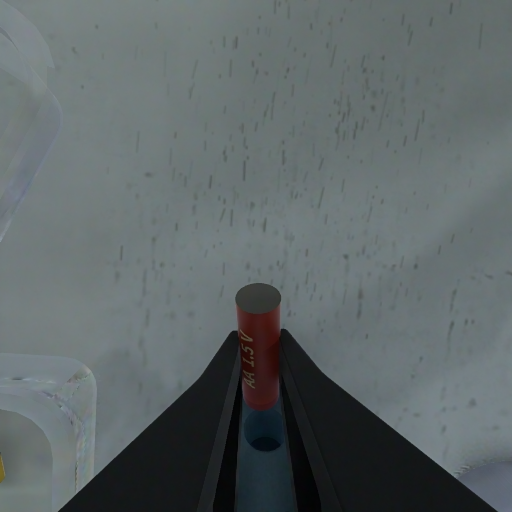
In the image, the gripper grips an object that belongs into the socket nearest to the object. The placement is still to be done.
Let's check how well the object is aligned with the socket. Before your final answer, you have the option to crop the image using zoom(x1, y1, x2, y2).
zoom(180, 260, 390, 470)
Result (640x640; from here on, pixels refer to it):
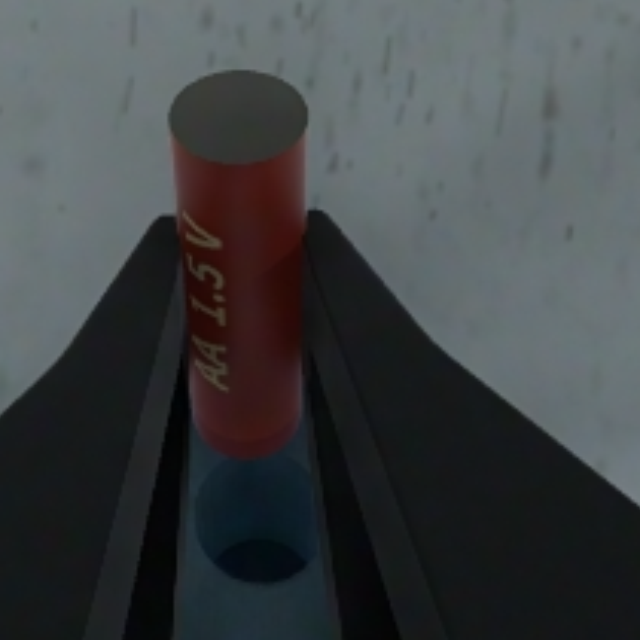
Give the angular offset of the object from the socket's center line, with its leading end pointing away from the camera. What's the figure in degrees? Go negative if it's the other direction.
0
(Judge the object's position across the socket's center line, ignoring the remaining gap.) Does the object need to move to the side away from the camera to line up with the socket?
No
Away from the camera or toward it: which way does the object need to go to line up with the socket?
toward
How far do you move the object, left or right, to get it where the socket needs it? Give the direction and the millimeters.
1.6 mm right
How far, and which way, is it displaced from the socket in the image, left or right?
1.6 mm left
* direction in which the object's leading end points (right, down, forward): [0.03, 0.83, 0.56]
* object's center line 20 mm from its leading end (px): (243, 309)
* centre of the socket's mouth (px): (260, 513)
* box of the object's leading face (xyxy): [192, 365, 301, 465]
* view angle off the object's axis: 32 degrees
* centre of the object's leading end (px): (246, 412)
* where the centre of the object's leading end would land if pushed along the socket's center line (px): (247, 483)
